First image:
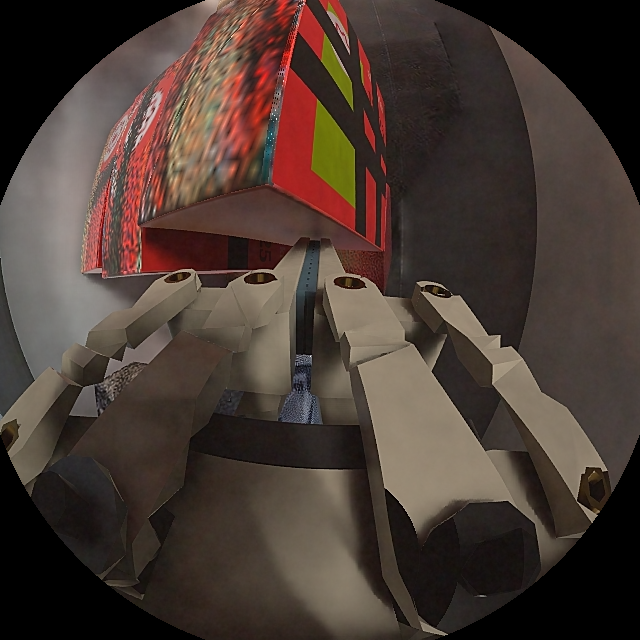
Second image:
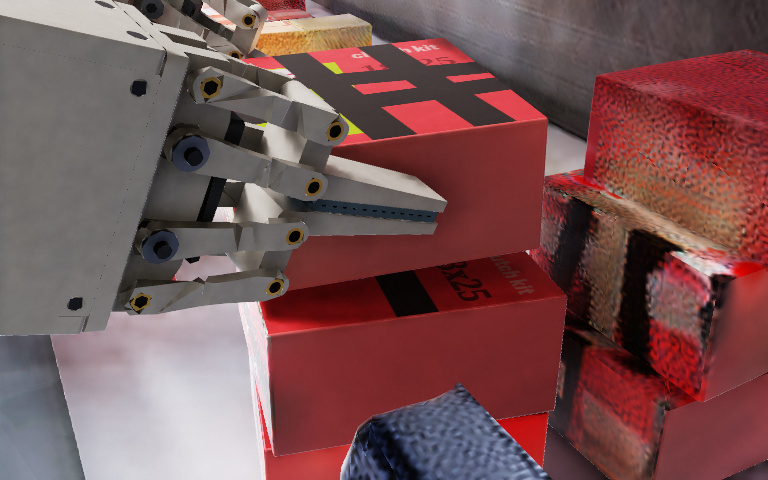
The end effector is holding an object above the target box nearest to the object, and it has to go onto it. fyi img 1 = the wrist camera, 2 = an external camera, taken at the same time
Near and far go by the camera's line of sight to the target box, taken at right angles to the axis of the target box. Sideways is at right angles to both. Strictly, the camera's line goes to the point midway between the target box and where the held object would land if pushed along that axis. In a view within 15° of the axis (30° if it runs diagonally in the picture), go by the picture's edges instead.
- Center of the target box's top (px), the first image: (246, 170)
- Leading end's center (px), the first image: (260, 137)
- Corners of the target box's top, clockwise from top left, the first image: (192, 46), (298, 136), (292, 271), (138, 274)
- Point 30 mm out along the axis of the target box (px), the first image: (293, 158)
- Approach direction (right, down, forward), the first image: [-0.93, -0.10, 0.35]
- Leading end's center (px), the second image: (360, 209)
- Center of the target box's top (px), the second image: (383, 248)
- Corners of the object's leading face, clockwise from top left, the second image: (211, 176), (444, 144), (540, 249), (244, 299)
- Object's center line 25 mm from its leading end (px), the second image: (358, 157)
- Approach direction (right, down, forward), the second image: [-0.01, 0.90, 0.44]
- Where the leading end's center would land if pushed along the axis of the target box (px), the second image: (360, 234)
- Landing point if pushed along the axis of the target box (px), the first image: (242, 143)
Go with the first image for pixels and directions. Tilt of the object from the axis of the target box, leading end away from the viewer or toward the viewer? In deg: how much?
3° away
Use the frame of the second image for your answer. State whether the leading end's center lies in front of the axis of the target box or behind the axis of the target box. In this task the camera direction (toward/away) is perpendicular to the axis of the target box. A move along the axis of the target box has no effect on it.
Behind
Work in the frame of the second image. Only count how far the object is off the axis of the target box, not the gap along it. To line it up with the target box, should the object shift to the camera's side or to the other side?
the camera's side
